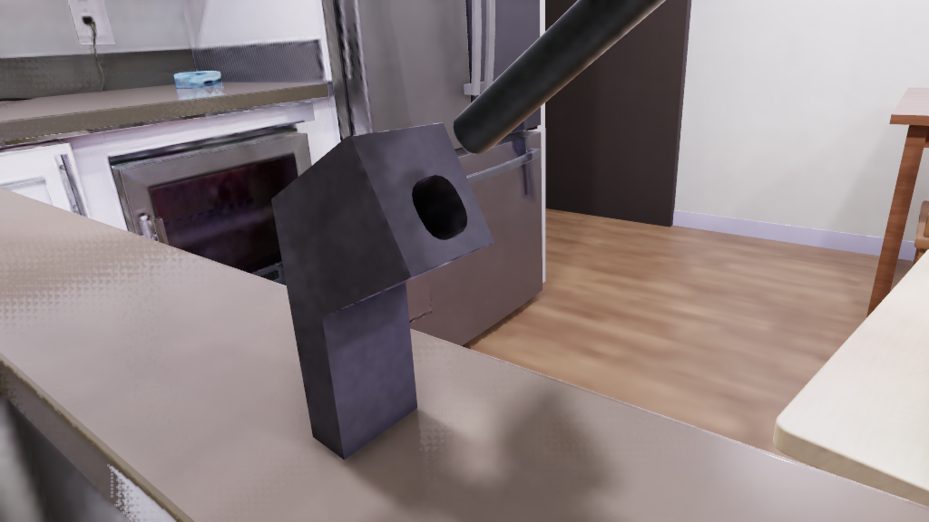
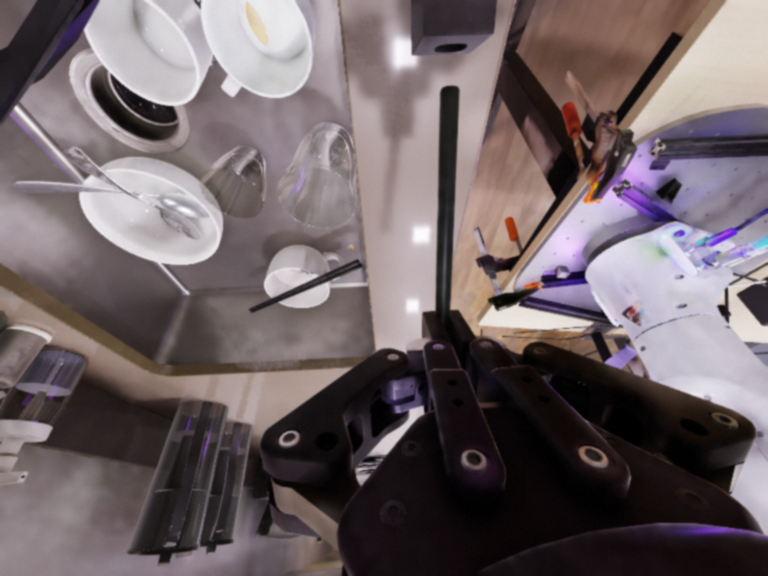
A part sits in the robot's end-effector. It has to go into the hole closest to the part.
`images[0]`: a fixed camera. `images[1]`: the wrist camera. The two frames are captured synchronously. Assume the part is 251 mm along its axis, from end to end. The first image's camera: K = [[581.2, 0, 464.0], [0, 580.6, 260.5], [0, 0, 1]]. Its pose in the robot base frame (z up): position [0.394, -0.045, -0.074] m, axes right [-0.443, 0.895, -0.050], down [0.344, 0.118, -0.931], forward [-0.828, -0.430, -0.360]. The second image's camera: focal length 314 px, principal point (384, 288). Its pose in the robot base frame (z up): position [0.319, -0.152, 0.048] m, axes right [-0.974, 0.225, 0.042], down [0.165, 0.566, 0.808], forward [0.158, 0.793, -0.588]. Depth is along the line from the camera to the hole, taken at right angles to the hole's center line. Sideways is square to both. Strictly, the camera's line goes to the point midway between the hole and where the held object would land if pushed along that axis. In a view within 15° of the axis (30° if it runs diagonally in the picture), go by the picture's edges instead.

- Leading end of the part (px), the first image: (467, 138)
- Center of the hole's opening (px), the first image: (440, 207)
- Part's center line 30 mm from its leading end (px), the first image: (594, 24)
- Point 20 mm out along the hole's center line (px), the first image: (513, 166)
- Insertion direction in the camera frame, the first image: [-0.67, 0.29, 0.69]
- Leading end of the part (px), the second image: (449, 87)
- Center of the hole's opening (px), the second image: (450, 48)
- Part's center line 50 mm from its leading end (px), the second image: (445, 213)
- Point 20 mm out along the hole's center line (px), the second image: (448, 104)
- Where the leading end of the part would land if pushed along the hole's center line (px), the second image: (451, 42)
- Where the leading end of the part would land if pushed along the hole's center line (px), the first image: (418, 170)
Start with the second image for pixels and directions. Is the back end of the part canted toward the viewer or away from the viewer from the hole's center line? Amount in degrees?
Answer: Toward, 7.3°
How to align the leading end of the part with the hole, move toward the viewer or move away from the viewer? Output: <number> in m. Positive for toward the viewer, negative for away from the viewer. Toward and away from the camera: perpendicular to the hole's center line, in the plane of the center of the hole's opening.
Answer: -0.008
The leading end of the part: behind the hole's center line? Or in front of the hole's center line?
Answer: In front
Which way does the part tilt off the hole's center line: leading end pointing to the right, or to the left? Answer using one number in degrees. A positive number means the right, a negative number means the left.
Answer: -0.5
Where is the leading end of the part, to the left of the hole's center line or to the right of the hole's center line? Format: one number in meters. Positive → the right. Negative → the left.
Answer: 0.000
